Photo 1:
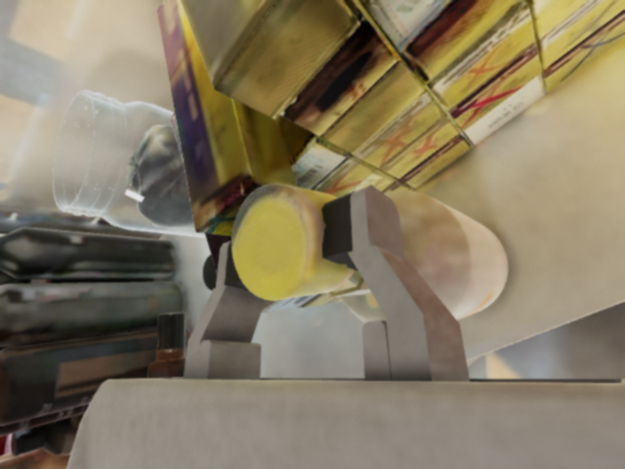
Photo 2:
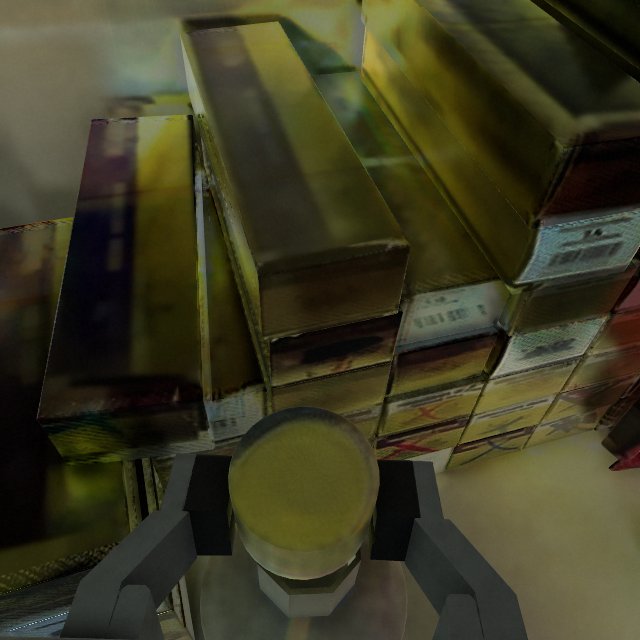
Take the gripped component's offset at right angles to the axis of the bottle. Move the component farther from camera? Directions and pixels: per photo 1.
No
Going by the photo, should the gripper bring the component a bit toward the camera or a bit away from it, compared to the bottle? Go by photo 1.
A bit toward the camera, 3 mm.
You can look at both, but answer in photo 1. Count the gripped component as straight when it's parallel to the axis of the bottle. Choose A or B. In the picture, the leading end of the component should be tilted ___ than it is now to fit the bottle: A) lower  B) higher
A
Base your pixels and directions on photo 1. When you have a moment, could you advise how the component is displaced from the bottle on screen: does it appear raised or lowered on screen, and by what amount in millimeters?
Raised, 4 mm
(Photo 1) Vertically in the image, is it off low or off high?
High
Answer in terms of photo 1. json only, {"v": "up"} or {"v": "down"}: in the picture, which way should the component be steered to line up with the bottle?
{"v": "down"}
